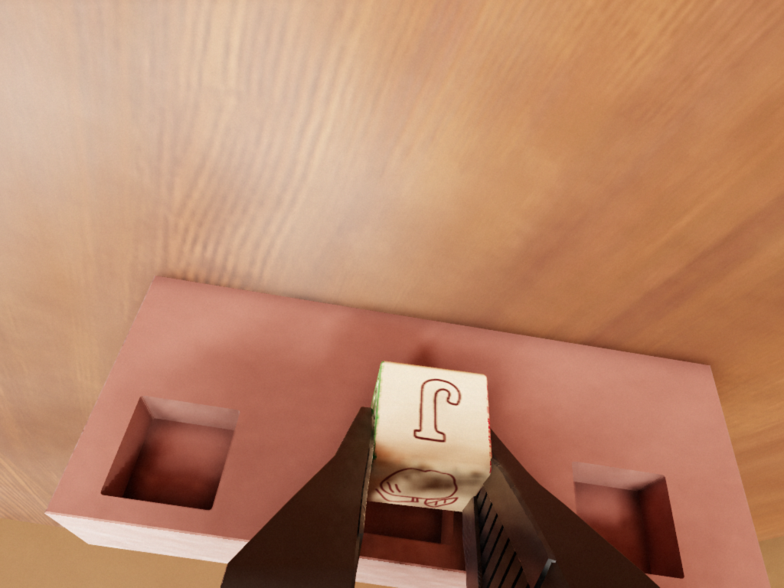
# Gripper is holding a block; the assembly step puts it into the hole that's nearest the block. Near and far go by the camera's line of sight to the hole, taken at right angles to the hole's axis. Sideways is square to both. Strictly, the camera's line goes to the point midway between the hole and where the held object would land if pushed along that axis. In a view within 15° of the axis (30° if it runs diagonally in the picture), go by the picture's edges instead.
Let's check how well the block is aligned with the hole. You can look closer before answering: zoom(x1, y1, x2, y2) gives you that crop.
zoom(300, 348, 540, 588)
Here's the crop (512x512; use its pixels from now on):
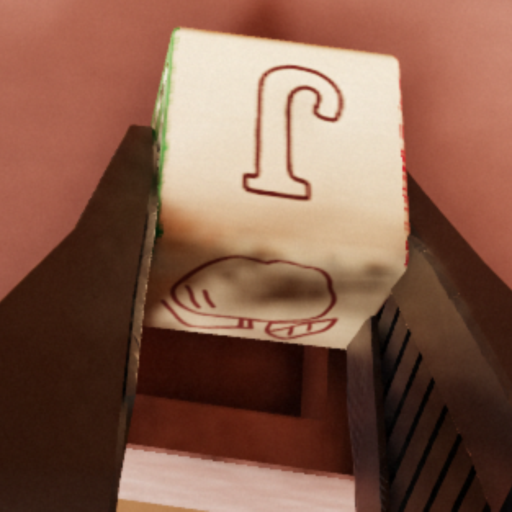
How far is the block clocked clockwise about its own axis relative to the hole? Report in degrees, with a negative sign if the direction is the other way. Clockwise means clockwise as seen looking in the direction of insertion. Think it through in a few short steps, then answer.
Across its leading end, its midline runs from [139, 223] to [349, 249]
Matched to the hole, that would run from [139, 220] to [349, 252]
So it's rolled about 2° anticlockwise
Answer: -2
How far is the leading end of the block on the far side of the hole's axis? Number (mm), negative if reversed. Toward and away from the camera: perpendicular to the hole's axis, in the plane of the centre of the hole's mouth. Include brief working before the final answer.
Leading end at [244, 236], hole at [221, 290]
Gap along the axis ≈ 3.8 mm
Pushed straight in, it lands at [240, 245]
Its miss has a component of 48.4 px further from the camera
Scale that way ≈ 6.82 px/mm
Offset = 48.4 / 6.82 = 7.1 mm
Answer: +7.1
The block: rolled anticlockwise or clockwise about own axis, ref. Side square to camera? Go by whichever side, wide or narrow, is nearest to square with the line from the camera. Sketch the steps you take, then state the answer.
Across its leading end, its midline runs from [139, 223] to [349, 249]
Square to the camera, that would run from [148, 191] to [344, 282]
So it's rolled about 19° anticlockwise
Answer: anticlockwise
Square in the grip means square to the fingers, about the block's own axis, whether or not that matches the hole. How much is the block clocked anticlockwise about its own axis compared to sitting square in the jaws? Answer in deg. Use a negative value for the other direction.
+1
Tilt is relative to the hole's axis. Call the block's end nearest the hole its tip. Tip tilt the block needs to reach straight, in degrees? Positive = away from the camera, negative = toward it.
+5°
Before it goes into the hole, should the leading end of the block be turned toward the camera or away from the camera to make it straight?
away
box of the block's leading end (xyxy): [129, 130, 352, 354]
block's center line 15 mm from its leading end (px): [264, 189]
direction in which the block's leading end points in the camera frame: [-0.14, 0.64, 0.75]
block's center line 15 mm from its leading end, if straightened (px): [263, 197]
